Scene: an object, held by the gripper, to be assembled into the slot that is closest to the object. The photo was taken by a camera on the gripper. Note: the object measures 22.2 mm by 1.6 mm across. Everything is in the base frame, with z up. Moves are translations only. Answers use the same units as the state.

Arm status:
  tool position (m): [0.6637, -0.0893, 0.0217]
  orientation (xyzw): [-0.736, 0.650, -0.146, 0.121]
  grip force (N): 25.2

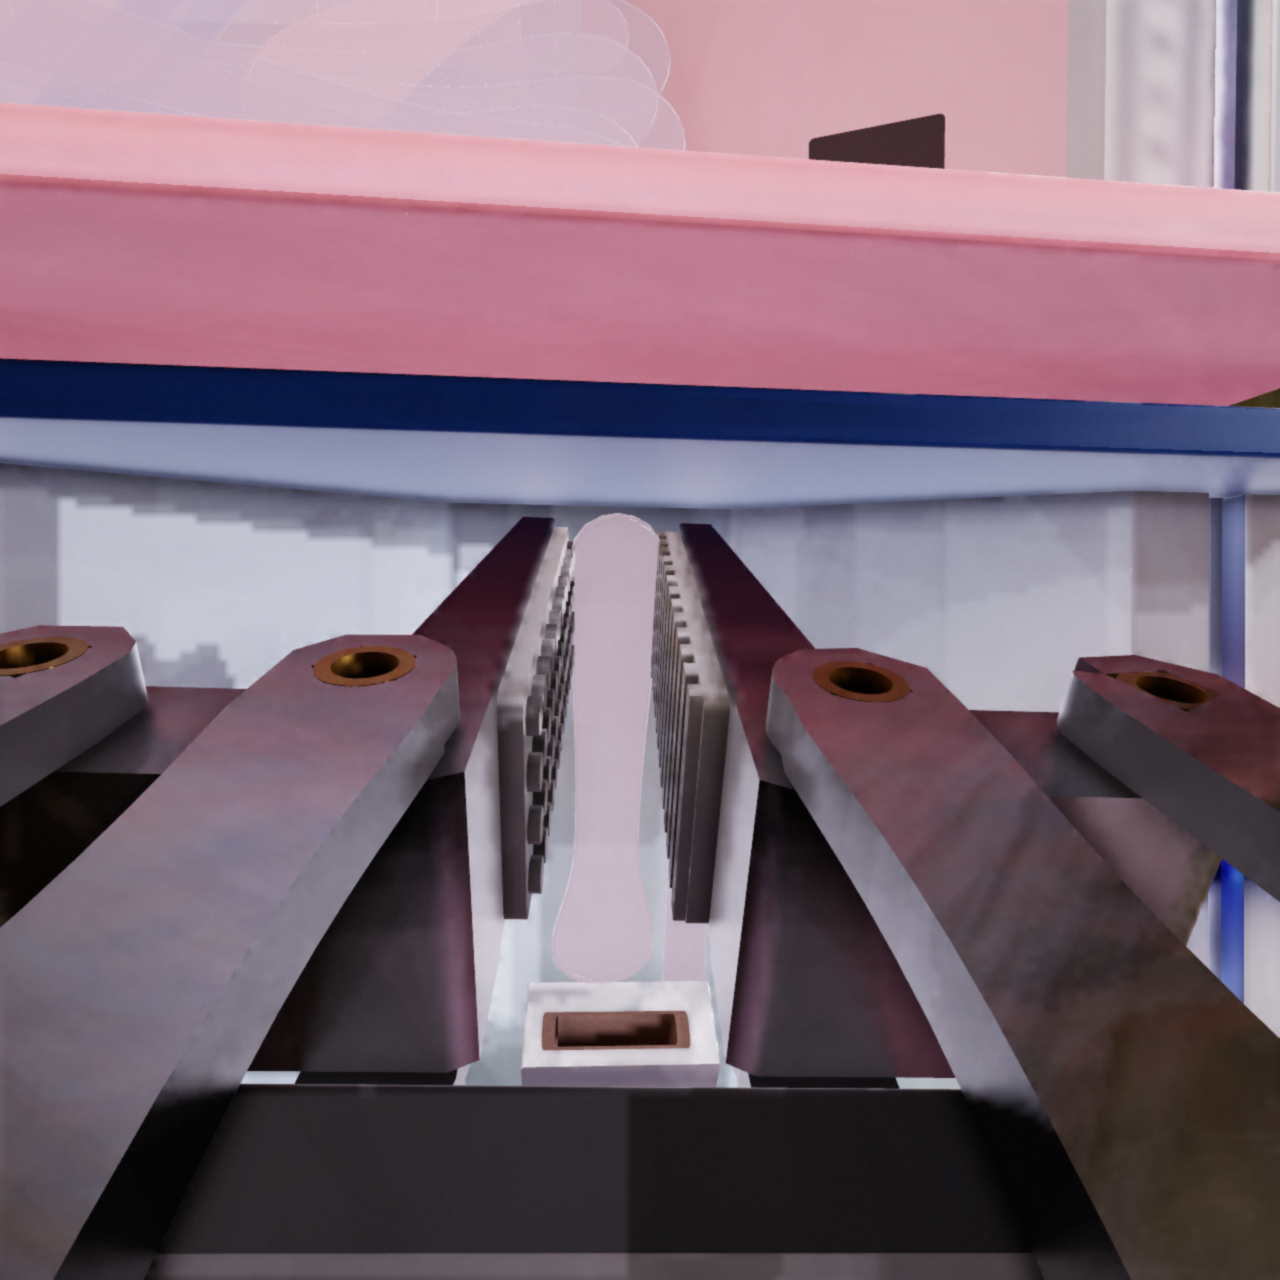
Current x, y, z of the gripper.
[0.6637, -0.0893, 0.0217]
